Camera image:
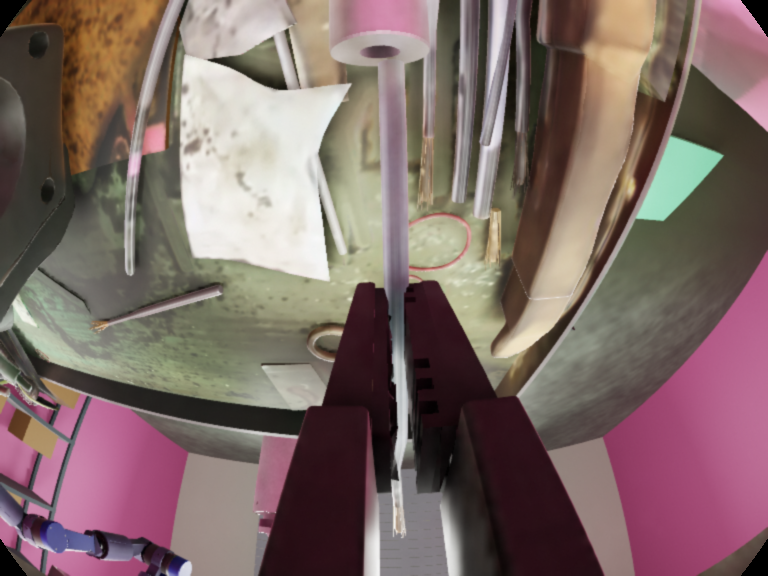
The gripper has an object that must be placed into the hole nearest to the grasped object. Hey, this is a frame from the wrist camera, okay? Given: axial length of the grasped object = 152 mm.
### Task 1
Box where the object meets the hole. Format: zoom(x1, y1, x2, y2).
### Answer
zoom(320, 0, 510, 190)
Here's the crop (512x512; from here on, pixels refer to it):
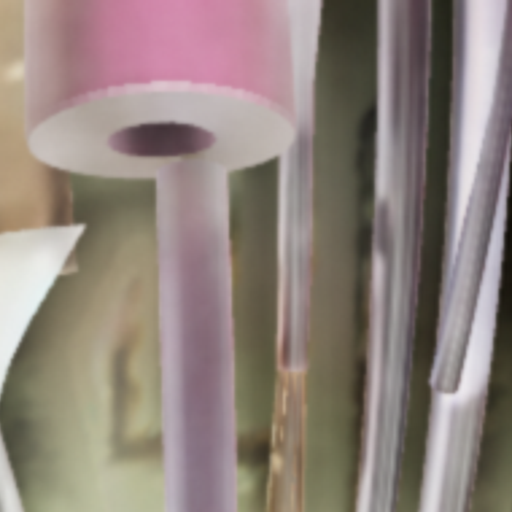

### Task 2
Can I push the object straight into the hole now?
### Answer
Not yet. Shift the object 2 mm left and 2 mm towards the camera. Then guide it straight in.

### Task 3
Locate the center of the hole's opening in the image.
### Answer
[161, 140]

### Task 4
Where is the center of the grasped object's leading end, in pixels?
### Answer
[191, 170]

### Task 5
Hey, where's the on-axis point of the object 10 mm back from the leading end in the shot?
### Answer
[196, 303]

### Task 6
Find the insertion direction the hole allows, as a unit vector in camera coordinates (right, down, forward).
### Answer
[-0.03, -0.93, -0.38]

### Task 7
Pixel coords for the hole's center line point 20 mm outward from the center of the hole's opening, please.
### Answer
[171, 418]

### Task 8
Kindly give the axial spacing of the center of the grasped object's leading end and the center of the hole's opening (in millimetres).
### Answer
2

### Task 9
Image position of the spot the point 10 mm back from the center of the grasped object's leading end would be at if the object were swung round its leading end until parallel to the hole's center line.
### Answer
[196, 304]

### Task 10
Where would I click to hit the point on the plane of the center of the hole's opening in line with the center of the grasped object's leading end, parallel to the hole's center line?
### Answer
[190, 147]

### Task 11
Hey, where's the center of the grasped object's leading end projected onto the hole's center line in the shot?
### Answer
[162, 164]
